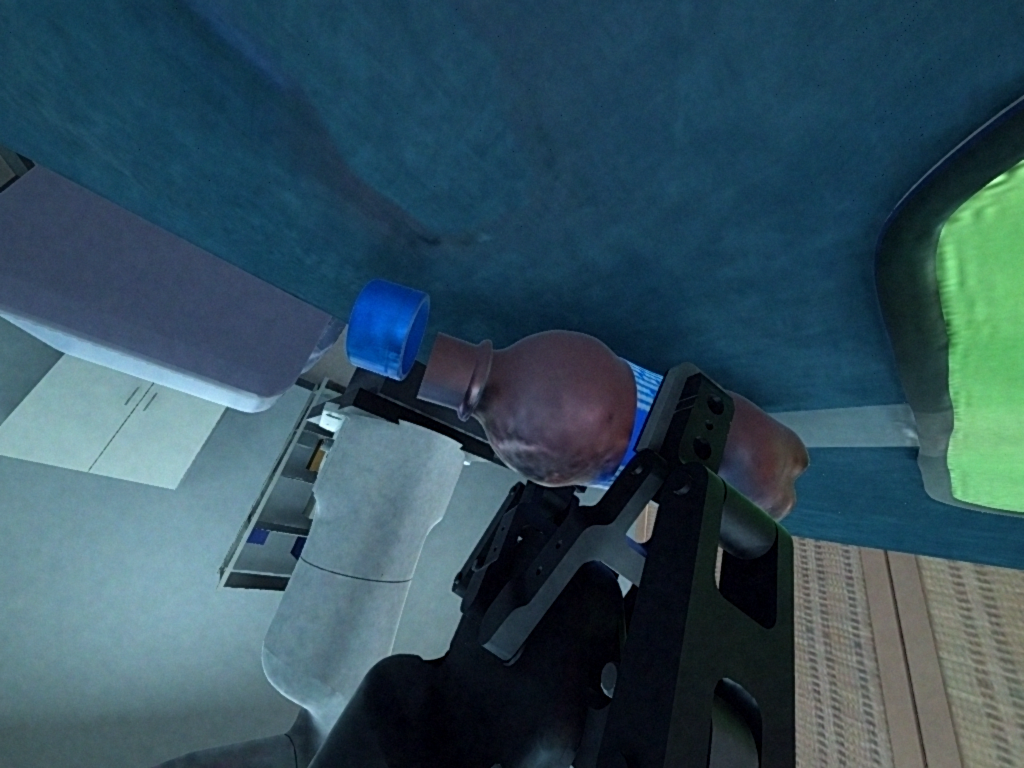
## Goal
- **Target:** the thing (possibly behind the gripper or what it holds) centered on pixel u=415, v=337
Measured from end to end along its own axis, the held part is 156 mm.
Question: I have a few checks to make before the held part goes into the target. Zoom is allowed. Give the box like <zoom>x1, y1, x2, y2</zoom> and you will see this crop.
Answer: <zoom>380, 240, 680, 540</zoom>
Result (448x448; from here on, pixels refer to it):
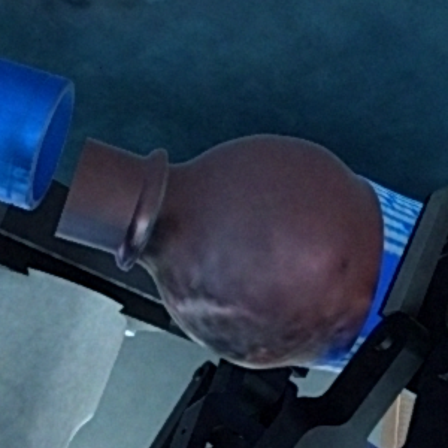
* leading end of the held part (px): x=69, y=185
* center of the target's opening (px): x=53, y=146
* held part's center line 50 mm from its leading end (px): x=253, y=246
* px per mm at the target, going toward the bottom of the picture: 4.5
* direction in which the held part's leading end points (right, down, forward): [-0.92, -0.31, -0.23]
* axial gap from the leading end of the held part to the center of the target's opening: 4.8 mm
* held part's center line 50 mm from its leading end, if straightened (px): x=259, y=247
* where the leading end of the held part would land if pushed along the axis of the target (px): x=50, y=179

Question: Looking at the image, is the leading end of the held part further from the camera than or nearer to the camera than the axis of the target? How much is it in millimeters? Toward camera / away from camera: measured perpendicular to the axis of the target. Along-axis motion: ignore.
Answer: further, 10.0 mm

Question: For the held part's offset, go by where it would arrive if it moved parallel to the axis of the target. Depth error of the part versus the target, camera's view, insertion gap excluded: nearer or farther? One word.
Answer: farther

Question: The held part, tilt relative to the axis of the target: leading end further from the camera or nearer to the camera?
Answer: nearer
